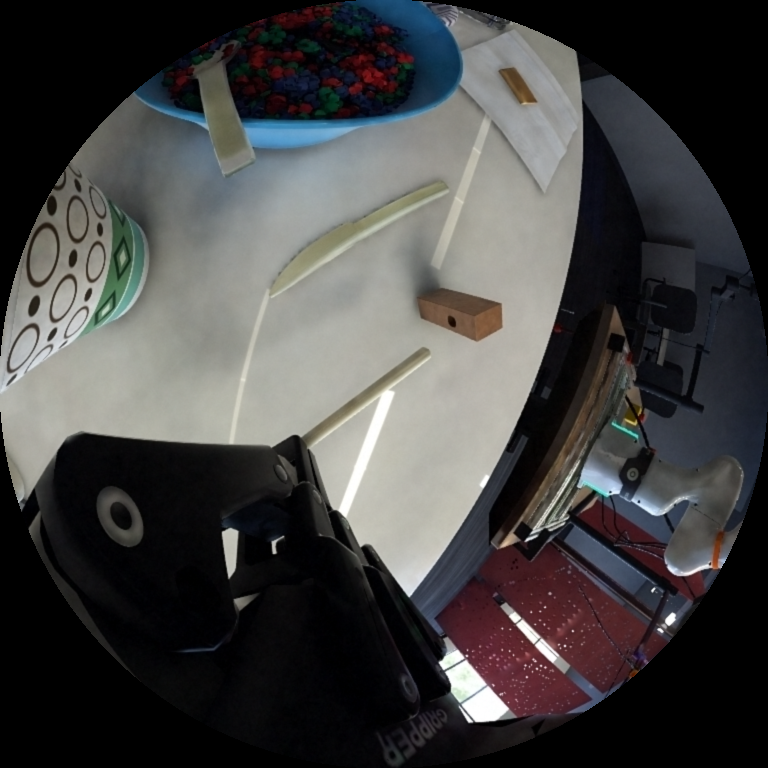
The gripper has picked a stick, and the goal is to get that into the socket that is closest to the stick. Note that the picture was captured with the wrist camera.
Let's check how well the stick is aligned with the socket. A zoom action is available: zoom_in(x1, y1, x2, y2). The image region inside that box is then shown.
zoom_in(370, 270, 510, 410)
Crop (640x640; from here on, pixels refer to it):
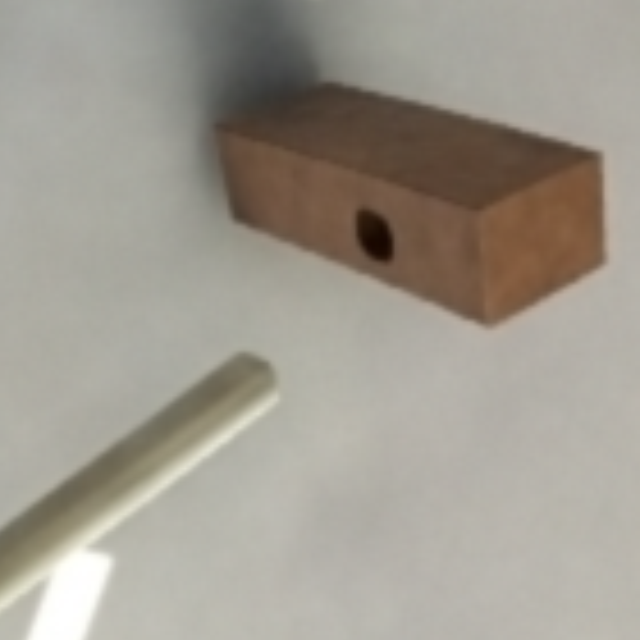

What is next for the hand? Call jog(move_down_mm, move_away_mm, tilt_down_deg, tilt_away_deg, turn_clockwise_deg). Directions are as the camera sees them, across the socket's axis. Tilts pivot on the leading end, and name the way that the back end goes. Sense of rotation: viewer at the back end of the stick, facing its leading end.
jog(-8.9, 6.5, -8, 4, 0)
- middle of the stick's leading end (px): (261, 373)
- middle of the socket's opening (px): (374, 235)
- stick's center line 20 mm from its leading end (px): (134, 469)
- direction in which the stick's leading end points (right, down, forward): [0.75, -0.57, 0.32]
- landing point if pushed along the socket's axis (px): (431, 285)
